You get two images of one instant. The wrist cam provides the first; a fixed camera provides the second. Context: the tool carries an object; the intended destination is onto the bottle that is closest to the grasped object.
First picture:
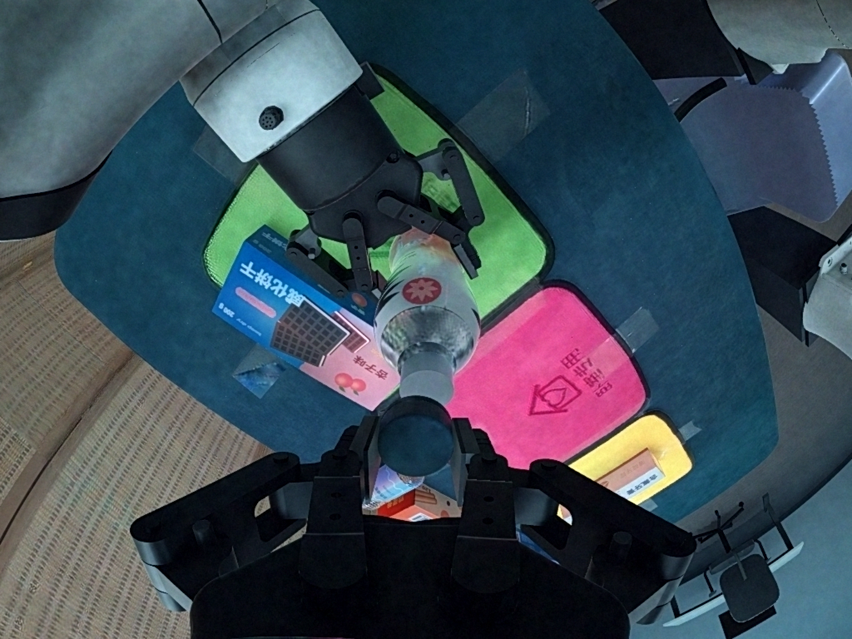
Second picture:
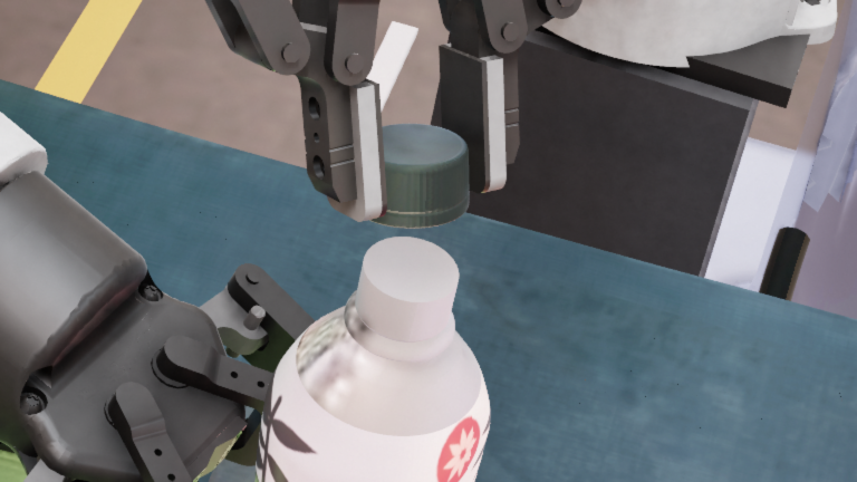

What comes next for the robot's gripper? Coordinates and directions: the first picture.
Swing the object's rear end 17° farther from the camera, pivoting on its leading end. Move the object 4.5 mm right and 0.6 mm farther from the camera. Then slide it straight on.

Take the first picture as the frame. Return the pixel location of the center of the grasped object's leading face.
[416, 427]

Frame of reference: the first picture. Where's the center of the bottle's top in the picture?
[426, 391]

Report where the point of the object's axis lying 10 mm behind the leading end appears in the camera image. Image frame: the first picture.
[415, 439]

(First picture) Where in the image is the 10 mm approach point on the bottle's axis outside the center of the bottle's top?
[426, 405]

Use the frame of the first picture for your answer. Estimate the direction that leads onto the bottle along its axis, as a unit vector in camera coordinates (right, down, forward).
[0.01, -0.50, 0.86]

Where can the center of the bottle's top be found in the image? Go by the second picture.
[411, 268]

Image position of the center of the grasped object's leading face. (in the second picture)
[410, 203]

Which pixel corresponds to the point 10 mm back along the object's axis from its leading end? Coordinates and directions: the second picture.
[410, 170]

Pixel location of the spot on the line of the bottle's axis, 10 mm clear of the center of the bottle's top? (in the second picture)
[417, 241]

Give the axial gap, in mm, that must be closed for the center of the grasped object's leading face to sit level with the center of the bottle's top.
24.4 mm

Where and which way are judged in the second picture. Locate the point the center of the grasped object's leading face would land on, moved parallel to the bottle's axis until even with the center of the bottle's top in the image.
[396, 271]

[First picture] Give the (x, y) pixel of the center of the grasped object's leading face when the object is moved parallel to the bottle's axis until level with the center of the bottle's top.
[417, 390]

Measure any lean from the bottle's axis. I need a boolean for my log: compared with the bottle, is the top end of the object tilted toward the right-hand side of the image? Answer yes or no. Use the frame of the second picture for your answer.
no

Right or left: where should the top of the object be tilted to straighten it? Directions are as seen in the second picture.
right
